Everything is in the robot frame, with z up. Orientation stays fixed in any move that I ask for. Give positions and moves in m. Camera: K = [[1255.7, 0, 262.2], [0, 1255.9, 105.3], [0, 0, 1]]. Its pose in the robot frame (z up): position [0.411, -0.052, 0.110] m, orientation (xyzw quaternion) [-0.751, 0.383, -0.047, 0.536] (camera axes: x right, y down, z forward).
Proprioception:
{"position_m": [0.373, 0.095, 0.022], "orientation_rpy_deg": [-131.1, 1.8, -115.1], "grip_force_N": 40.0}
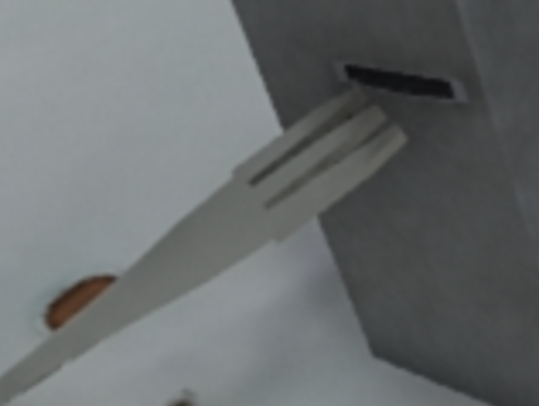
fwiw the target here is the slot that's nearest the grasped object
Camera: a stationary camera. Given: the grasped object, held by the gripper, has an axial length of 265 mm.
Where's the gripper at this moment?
[0.373, 0.095, 0.022]

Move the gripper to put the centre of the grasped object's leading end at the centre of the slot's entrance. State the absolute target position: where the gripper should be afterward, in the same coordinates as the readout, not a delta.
[0.378, 0.097, 0.022]
